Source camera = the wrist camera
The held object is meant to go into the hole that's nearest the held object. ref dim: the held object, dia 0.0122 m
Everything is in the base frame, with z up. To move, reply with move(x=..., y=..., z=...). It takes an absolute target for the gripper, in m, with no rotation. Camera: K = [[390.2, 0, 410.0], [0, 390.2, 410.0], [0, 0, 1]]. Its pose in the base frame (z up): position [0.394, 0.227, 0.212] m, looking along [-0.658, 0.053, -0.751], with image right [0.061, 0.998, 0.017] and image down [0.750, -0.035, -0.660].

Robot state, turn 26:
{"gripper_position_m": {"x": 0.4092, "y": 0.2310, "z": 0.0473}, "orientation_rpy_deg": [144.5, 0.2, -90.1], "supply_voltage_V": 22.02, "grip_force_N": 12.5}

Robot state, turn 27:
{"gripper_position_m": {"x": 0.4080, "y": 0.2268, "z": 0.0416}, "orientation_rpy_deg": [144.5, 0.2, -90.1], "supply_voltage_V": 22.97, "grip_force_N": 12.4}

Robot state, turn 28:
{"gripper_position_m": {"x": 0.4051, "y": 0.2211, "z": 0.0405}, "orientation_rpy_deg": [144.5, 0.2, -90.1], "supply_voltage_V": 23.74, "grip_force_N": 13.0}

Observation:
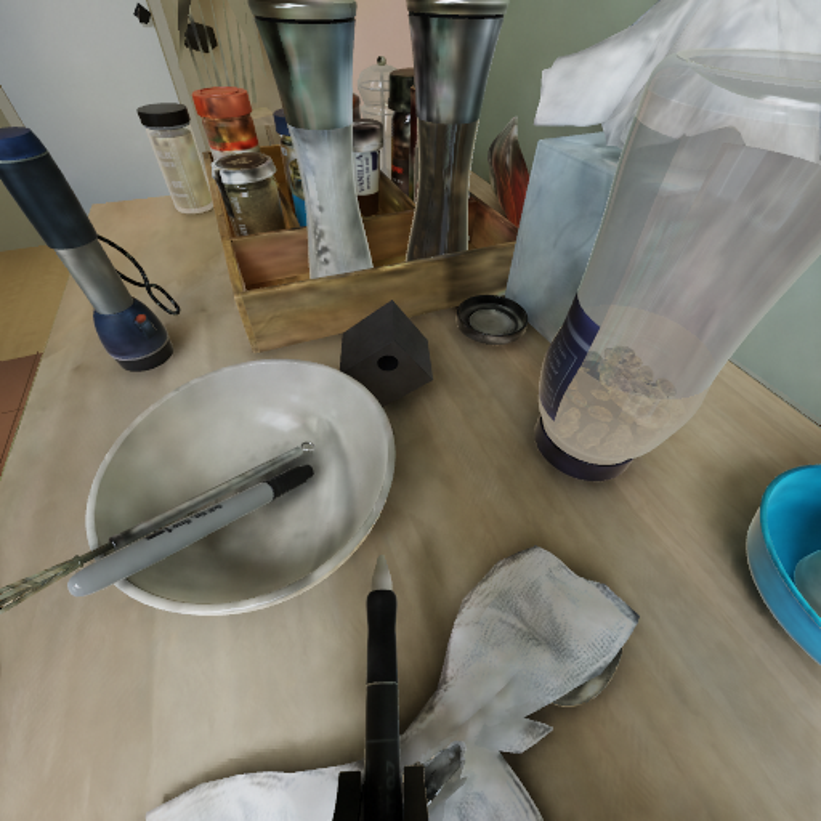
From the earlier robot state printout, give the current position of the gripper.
{"x": 0.4051, "y": 0.2211, "z": 0.0405}
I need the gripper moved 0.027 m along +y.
move(x=0.4051, y=0.2481, z=0.0405)
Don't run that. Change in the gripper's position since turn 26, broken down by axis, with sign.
{"x": -0.0041, "y": -0.0099, "z": -0.0068}
